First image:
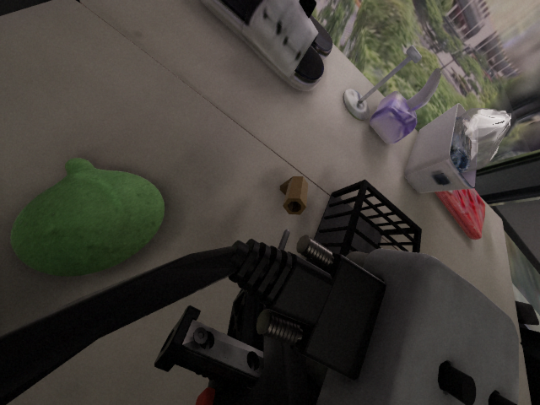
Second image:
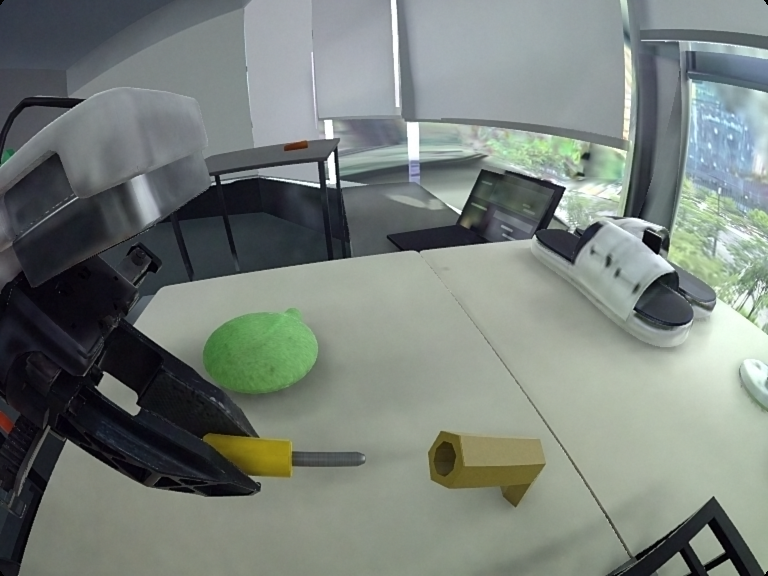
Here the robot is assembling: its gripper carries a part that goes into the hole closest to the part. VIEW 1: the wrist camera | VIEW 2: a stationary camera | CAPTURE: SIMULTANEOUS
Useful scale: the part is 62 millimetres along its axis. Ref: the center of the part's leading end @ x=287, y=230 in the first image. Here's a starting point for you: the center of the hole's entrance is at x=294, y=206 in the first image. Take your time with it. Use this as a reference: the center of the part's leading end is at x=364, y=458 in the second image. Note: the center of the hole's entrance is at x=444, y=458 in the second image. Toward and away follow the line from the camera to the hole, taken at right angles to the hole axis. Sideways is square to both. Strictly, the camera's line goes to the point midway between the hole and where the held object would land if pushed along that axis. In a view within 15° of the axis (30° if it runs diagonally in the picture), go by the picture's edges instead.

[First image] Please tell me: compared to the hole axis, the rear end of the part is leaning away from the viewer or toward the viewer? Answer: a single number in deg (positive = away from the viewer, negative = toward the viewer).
13

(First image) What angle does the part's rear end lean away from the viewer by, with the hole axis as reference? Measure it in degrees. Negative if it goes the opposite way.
13

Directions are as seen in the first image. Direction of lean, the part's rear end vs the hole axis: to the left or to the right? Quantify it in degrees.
8° left

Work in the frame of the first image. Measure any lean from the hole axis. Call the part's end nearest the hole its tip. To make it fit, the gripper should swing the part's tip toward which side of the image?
Left

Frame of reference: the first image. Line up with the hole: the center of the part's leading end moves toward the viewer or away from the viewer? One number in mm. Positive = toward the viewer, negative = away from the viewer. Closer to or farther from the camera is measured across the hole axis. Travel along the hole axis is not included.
3.8

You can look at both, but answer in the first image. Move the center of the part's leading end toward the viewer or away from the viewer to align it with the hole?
Toward
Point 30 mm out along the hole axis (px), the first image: x=291, y=224
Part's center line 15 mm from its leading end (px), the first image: x=283, y=242
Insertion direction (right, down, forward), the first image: [0.22, -0.58, 0.79]
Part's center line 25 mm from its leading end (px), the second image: x=299, y=459
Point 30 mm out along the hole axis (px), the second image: x=381, y=453
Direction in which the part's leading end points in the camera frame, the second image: [0.97, 0.07, 0.23]
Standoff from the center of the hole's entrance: 34.9 mm
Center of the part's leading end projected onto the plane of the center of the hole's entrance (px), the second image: x=438, y=464
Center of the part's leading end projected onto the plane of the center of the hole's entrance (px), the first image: x=291, y=209
